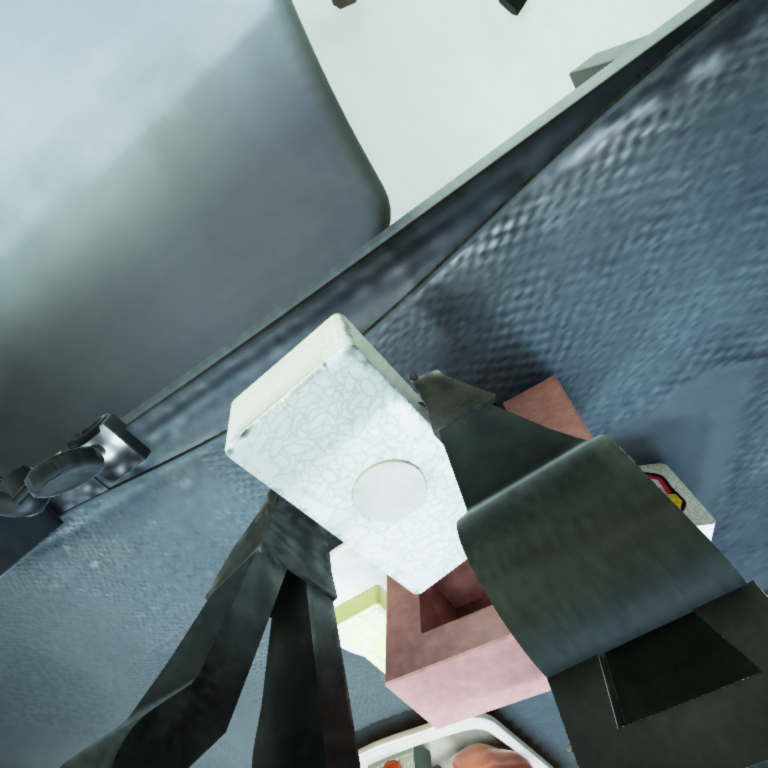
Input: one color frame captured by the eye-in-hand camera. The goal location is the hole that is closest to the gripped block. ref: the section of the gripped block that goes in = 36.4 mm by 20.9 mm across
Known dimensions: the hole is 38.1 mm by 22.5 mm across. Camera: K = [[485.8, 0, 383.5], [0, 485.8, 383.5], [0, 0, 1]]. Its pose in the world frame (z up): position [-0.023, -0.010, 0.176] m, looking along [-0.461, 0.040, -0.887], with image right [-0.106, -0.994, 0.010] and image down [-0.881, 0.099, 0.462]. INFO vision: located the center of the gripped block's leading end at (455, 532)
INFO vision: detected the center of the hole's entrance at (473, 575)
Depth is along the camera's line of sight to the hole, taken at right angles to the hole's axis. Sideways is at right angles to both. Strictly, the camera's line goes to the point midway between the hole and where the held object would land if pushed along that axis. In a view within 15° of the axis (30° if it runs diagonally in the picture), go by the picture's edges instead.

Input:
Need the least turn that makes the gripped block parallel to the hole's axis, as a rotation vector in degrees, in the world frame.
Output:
[-3, 6, -4]
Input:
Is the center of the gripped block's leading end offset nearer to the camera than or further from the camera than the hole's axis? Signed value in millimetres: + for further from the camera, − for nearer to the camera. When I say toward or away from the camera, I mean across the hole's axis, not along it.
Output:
+3
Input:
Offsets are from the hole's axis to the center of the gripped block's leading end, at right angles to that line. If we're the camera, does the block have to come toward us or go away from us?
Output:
toward us
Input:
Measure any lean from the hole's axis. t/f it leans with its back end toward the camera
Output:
true
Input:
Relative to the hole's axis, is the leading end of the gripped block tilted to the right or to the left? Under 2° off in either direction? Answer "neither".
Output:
Right
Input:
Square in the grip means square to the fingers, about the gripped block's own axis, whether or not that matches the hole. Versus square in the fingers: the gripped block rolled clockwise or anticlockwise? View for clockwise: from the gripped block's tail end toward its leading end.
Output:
Anticlockwise
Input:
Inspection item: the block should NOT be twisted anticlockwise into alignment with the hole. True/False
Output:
True
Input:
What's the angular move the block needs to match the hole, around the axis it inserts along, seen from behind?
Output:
11 degrees clockwise
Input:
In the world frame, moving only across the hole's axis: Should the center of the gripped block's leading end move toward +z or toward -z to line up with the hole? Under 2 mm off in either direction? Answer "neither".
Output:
+z
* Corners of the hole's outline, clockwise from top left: (417, 569), (523, 520), (543, 583), (421, 634)
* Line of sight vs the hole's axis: 45°
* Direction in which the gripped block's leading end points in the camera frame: [0.63, 0.63, 0.46]
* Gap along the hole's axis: 13 mm
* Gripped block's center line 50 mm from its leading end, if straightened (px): (351, 411)
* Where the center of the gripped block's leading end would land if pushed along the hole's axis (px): (478, 559)
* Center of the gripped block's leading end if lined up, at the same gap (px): (449, 548)
